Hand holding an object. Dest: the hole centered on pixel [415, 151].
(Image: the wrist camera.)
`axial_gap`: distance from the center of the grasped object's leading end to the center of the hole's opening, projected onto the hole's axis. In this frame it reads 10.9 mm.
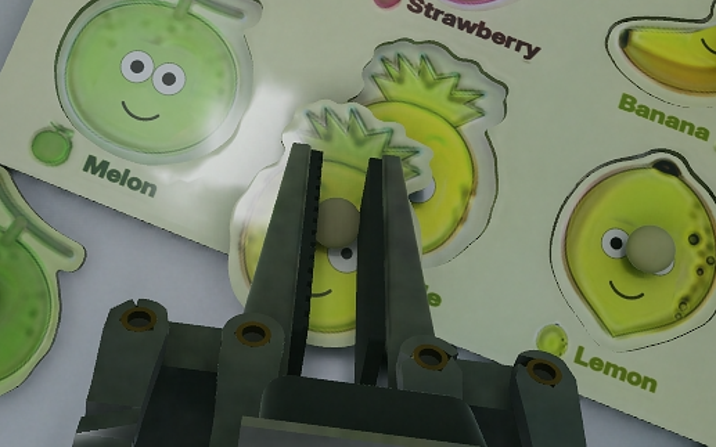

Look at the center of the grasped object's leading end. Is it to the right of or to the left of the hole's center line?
left
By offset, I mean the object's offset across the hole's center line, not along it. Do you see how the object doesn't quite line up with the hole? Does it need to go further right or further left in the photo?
It needs to go further right.
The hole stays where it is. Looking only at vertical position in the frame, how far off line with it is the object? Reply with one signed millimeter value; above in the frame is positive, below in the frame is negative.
-20.6 mm
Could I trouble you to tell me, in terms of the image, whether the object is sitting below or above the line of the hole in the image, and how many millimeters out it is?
Below, 20.6 mm
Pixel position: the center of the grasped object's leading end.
(332, 221)
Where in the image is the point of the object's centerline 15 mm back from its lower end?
(336, 215)
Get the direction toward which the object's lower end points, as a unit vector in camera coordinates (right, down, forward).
[-0.04, 0.16, 0.99]
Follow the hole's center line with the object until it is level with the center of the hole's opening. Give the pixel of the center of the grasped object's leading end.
(329, 225)
